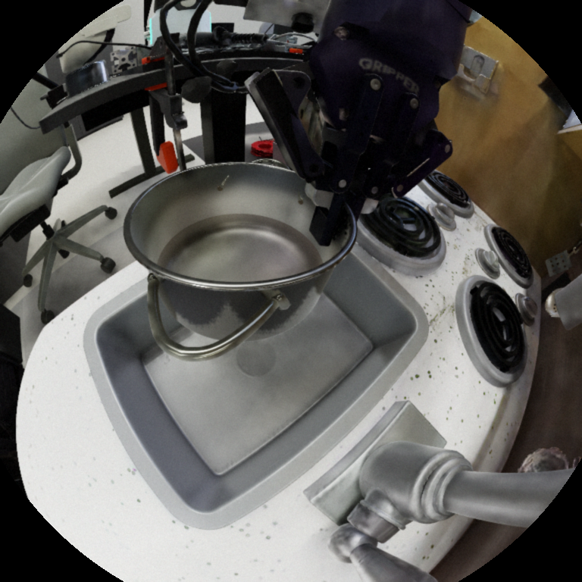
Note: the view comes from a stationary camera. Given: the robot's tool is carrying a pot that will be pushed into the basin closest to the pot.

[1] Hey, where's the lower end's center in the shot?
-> (239, 274)
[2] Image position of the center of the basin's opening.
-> (257, 332)
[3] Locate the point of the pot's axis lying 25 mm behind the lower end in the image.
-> (239, 248)
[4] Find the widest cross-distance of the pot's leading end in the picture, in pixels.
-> 140 px
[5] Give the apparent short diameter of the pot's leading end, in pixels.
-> 105 px
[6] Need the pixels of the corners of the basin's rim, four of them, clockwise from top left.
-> (91, 328), (301, 209), (422, 322), (197, 520)
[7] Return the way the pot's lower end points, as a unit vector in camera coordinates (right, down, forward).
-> [-0.16, 0.64, 0.75]
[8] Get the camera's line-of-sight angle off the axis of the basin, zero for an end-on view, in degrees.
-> 20°
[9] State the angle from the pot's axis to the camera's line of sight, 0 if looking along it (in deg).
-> 44°
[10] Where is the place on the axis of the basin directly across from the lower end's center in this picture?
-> (257, 326)
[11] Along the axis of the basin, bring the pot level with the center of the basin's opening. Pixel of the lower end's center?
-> (240, 283)
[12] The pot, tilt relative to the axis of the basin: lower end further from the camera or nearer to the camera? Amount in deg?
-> nearer, 9°
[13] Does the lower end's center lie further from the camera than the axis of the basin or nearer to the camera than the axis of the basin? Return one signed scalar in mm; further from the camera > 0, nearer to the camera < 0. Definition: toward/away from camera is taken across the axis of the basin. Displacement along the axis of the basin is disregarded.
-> 41.2
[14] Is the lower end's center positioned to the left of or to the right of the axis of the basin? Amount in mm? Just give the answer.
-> left, 9.0 mm
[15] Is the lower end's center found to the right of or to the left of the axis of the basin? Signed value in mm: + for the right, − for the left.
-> -9.0
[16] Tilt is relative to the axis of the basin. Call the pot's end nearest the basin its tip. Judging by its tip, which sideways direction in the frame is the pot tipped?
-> Left
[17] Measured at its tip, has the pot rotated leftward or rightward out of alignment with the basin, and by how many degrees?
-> Leftward, 3°
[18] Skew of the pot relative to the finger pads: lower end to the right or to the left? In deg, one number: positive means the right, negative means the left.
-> 4
